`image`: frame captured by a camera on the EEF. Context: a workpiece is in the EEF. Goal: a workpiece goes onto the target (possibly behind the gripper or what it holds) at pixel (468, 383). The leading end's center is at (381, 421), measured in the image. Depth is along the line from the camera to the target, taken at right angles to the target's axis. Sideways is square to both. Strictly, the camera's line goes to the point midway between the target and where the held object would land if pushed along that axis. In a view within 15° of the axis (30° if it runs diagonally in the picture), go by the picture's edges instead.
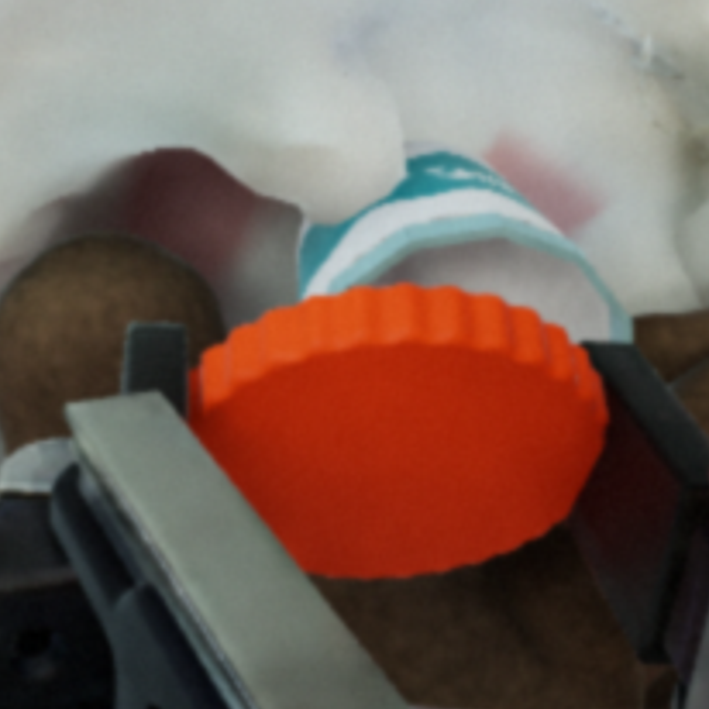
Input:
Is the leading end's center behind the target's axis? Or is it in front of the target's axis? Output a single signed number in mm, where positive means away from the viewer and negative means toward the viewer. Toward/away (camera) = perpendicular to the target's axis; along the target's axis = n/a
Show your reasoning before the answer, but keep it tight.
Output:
Leading end at (381, 421), target at (468, 383)
Gap along the axis ≈ 20.4 mm
Pushed straight on, it lands at (360, 348)
Its miss has a component of 69.6 px toward the viewer
Scale that way ≈ 6.47 px/mm
Offset = 69.6 / 6.47 = 10.8 mm
So: -10.8
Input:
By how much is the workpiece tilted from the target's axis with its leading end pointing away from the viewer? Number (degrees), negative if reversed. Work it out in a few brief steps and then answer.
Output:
Leading end at (381, 421)
10 mm back along its center line: (388, 490)
If it were straight, that would be at (394, 462)
The difference has a component of 28.7 px away from the viewer
At about 7.33 px/mm, that's 28.7 / 7.33 = 3.9 mm
Its tail end leans asin(3.9 / 10) = 23° that way, so its leading end points toward the viewer
So: -23
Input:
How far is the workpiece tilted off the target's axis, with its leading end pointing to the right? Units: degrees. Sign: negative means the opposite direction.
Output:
10
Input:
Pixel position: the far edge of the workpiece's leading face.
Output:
(441, 523)
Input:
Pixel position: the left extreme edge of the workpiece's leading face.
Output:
(181, 460)
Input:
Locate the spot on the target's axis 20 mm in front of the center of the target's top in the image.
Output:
(500, 457)
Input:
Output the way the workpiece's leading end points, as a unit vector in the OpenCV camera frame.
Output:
[0.01, -0.79, 0.61]
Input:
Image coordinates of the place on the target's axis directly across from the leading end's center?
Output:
(501, 458)
